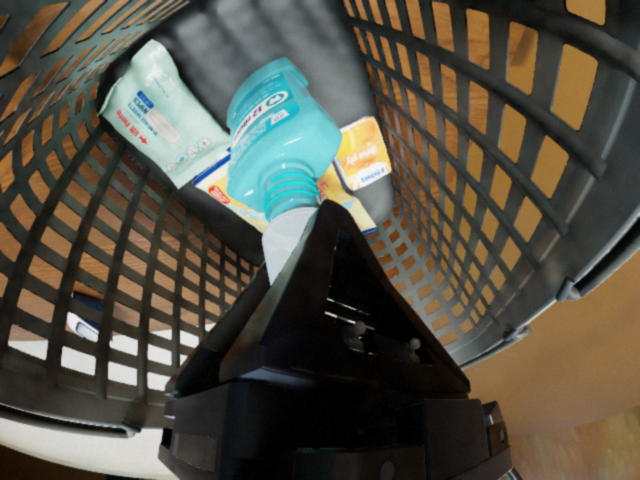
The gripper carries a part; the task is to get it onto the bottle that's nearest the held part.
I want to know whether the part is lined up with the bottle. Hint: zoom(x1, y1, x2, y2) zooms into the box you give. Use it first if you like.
zoom(220, 150, 320, 250)
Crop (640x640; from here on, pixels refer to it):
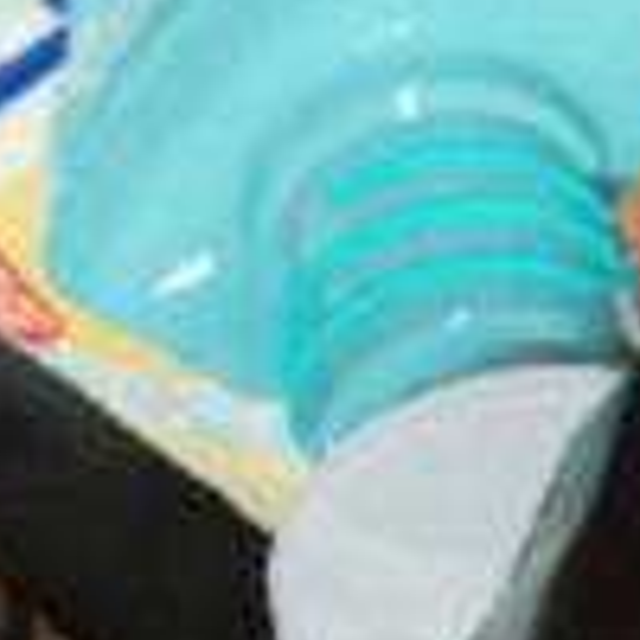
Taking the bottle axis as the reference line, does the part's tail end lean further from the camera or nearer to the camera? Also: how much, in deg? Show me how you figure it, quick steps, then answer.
If it were straight, the part would be seen about 51° from end-on
It's seen about 57° from end-on
Its tail end leans 57 - 51 = 6° further from the camera, so its leading end points nearer to the camera
Answer: Further, 6°
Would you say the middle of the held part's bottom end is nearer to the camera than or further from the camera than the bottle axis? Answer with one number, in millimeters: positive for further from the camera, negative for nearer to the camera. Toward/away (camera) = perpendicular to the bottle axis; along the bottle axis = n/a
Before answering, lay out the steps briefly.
Leading end at (507, 505), bottle at (492, 450)
Gap along the axis ≈ 7.5 mm
Pushed straight on, it lands at (486, 427)
Its miss has a component of 23.5 px nearer to the camera
Scale that way ≈ 9.08 px/mm
Offset = 23.5 / 9.08 = 2.6 mm
Answer: -2.6
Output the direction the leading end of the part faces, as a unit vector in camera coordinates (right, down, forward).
[-0.24, -0.83, 0.50]
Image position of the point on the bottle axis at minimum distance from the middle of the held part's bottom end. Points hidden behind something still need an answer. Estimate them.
(513, 527)
